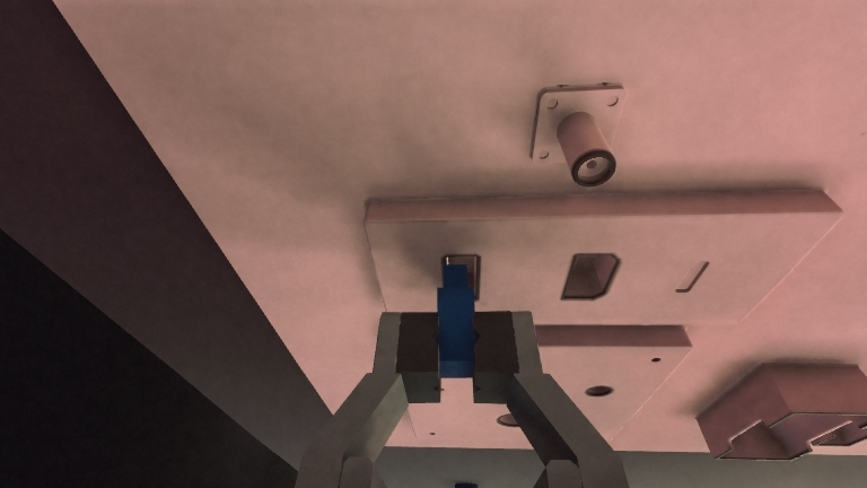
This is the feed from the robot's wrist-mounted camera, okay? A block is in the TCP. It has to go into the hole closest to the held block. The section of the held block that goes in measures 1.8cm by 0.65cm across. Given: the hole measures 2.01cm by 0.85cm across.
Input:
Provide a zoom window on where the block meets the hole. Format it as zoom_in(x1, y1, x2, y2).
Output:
zoom_in(360, 220, 570, 430)
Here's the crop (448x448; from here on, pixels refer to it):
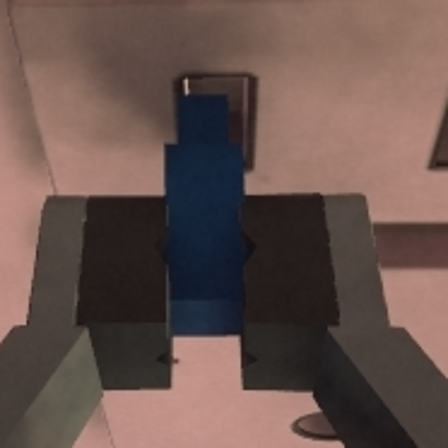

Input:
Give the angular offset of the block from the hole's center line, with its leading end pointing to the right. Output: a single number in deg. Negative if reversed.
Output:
-0.6

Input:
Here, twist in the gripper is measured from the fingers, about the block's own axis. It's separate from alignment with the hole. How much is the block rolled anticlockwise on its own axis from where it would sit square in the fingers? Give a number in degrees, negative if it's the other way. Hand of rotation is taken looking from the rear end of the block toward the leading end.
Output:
1.3

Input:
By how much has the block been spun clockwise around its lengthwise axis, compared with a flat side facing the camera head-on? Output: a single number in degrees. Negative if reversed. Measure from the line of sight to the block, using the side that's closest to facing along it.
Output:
-0.8

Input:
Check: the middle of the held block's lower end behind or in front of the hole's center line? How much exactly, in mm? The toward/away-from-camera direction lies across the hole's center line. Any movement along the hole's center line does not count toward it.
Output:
In front, 1.8 mm

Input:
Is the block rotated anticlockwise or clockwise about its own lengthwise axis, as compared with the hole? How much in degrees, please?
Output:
Anticlockwise, 0.6°

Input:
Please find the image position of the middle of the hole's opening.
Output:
(217, 126)

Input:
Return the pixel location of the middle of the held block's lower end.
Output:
(204, 136)

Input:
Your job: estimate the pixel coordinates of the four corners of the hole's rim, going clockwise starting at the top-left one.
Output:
(183, 79), (249, 78), (246, 167), (188, 168)

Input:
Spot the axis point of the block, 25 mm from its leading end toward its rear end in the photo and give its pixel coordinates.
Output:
(208, 312)

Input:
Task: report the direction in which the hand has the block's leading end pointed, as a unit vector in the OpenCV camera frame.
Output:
[0.02, -0.74, 0.67]

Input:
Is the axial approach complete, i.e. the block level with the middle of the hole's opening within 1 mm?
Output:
No

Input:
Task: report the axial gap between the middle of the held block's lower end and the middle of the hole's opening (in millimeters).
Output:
3.0 mm

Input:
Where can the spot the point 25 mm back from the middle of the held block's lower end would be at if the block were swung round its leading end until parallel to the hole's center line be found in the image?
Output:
(206, 311)

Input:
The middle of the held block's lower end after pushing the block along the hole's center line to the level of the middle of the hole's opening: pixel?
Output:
(204, 118)
